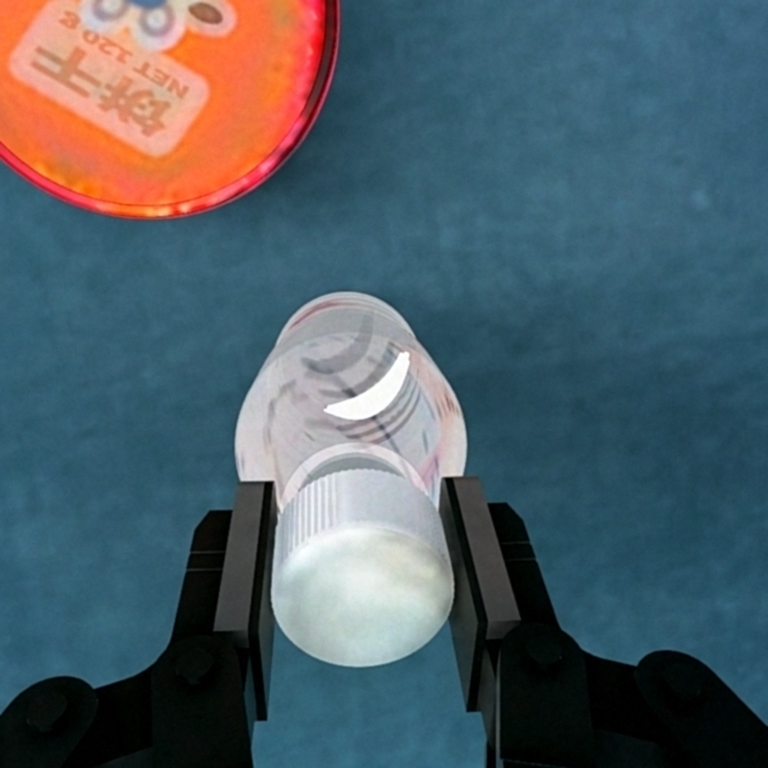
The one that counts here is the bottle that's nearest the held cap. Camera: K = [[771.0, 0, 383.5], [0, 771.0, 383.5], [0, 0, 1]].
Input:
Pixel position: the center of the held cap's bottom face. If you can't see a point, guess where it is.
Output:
(359, 539)
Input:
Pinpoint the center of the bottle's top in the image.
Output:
(355, 516)
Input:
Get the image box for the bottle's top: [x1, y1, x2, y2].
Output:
[279, 443, 430, 586]
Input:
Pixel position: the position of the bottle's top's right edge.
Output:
(431, 511)
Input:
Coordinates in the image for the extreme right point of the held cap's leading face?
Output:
(443, 533)
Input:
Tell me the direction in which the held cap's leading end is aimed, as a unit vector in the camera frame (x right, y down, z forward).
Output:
[-0.07, -0.43, 0.90]
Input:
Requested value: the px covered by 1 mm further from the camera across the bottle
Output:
4.5
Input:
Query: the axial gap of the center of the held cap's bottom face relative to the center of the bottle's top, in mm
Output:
13
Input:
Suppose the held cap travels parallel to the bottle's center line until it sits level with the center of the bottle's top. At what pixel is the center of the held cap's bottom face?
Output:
(357, 515)
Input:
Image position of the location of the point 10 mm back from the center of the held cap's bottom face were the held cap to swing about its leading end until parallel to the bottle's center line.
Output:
(360, 561)
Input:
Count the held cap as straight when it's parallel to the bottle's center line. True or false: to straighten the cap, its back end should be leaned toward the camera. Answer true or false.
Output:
true
